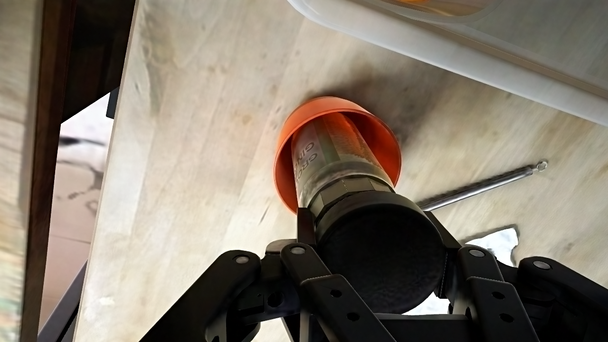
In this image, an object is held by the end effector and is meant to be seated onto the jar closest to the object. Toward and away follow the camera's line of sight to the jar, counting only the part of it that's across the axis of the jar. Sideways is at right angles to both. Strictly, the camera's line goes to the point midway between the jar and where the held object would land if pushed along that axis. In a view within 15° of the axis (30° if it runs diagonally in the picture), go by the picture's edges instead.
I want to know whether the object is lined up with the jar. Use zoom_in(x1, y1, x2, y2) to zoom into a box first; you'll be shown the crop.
zoom_in(240, 110, 460, 330)
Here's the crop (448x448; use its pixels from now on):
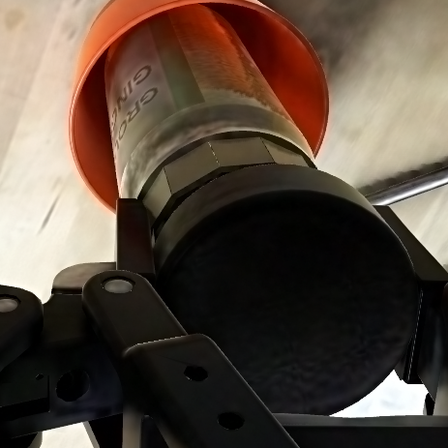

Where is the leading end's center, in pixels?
(269, 276)

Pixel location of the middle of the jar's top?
(243, 249)

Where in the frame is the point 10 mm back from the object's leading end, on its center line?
(280, 302)

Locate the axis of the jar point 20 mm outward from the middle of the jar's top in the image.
(269, 312)

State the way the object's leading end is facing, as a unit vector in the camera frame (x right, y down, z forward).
[-0.02, -0.29, 0.96]

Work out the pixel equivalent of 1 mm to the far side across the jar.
3.7

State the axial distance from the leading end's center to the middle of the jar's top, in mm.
11

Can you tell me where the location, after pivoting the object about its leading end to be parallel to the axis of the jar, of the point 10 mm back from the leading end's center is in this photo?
(284, 310)

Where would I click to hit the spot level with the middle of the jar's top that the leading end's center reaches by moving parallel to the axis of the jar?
(255, 244)

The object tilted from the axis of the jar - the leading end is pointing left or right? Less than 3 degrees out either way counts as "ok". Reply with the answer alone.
ok

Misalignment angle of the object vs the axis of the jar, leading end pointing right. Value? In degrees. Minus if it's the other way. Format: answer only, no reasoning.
+1.0

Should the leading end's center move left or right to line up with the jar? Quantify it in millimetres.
3 mm left

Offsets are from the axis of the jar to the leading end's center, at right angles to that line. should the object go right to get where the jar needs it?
no

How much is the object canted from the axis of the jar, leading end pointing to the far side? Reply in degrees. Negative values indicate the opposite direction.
+11.0
